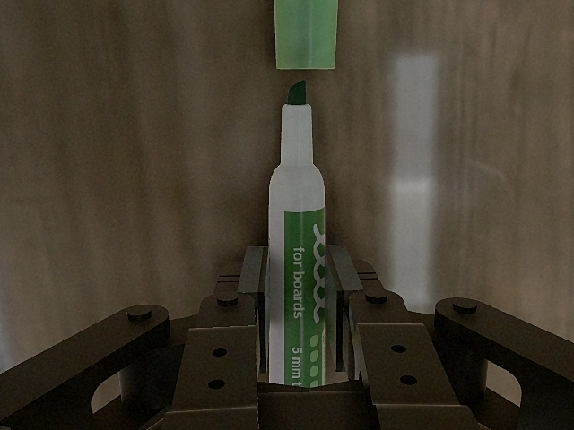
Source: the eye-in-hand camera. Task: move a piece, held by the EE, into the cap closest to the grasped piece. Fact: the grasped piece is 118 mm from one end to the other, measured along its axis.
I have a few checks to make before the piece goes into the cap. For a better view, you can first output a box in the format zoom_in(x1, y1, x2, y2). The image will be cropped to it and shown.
zoom_in(190, 30, 370, 210)
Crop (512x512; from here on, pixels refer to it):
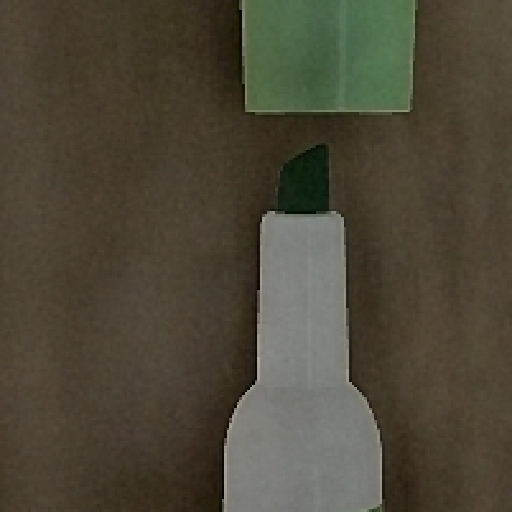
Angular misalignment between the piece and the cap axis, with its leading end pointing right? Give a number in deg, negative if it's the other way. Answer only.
0
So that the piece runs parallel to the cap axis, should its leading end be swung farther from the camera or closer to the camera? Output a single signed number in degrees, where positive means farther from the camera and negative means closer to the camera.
-1
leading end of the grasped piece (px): [311, 143]
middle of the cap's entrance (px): [327, 111]
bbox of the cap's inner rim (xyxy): [277, 111, 378, 112]
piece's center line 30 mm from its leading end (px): [311, 450]
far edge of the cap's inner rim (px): [327, 112]
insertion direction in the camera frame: [0.00, -0.97, -0.26]
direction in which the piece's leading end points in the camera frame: [-0.01, -0.97, -0.25]
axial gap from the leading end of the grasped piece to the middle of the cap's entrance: 2.9 mm
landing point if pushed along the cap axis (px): [311, 111]
